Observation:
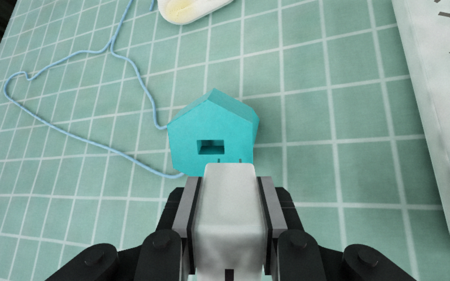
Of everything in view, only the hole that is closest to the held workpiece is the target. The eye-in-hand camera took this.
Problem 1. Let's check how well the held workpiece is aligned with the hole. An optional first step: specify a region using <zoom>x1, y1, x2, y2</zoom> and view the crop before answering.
<zoom>170, 110, 280, 220</zoom>
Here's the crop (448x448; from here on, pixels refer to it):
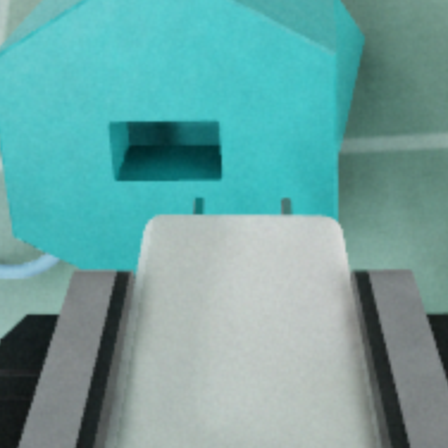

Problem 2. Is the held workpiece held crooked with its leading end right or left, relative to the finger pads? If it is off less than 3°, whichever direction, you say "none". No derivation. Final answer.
none

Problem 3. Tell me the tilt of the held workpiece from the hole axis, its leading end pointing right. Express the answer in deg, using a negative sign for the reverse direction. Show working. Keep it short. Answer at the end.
Leading end at (242, 215)
30 mm back along its center line: (242, 334)
If it were straight, that would be at (225, 332)
The difference has a component of 17.0 px right
At about 8.31 px/mm, that's 17.0 / 8.31 = 2.0 mm
Its back end leans asin(2.0 / 30) = 4° that way, so its leading end points left
So: -4

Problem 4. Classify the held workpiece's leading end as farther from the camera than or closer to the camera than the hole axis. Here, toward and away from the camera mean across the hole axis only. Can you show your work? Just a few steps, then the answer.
Leading end at (242, 215), hole at (165, 151)
Gap along the axis ≈ 23.9 mm
Pushed straight in, it lands at (252, 149)
Its miss has a component of 22.4 px closer to the camera
Scale that way ≈ 5.34 px/mm
Offset = 22.4 / 5.34 = 4.2 mm
So: Closer

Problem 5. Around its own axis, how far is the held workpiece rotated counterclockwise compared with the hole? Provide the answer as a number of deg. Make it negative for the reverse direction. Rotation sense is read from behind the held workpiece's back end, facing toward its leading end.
-3

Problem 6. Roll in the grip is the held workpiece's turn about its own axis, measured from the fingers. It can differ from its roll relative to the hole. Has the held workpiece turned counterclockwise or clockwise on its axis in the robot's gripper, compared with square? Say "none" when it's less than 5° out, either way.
none

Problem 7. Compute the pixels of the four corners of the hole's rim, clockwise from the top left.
(107, 122), (219, 120), (222, 180), (113, 181)

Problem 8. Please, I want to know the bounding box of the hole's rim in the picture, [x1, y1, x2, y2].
[107, 120, 222, 181]

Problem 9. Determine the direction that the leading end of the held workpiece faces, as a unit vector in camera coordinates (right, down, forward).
[0.02, -0.39, 0.92]

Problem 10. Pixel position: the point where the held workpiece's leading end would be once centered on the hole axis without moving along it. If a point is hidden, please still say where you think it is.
(143, 217)

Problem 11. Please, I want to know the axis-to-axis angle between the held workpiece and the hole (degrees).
4
